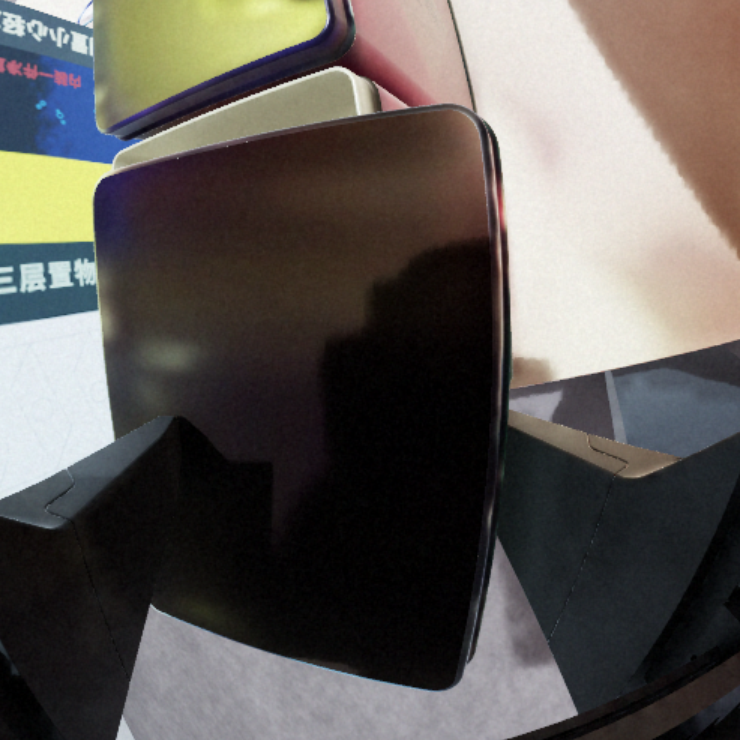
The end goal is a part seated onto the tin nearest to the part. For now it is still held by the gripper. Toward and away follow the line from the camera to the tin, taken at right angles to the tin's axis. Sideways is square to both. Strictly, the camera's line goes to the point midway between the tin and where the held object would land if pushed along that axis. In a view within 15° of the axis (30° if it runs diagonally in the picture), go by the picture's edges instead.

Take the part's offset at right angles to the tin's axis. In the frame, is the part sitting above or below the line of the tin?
Below

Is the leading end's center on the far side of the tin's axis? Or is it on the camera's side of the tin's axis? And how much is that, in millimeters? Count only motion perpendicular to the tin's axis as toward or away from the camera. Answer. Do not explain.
camera's side, 17.0 mm

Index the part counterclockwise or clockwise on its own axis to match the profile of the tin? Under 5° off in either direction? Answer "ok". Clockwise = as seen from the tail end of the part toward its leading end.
ok

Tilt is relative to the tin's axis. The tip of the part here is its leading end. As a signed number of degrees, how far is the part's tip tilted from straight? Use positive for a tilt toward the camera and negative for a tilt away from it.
-6.8°

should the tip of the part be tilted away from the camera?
no

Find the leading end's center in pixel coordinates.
[288, 427]

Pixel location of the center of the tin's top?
[231, 333]

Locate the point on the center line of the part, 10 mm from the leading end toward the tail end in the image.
[266, 442]

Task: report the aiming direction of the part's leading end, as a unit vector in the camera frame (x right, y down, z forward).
[0.48, -0.10, 0.87]

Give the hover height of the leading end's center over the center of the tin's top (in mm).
13.1 mm

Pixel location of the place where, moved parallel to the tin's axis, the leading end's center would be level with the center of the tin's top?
[317, 410]

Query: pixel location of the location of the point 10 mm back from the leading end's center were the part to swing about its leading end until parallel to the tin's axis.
[261, 441]
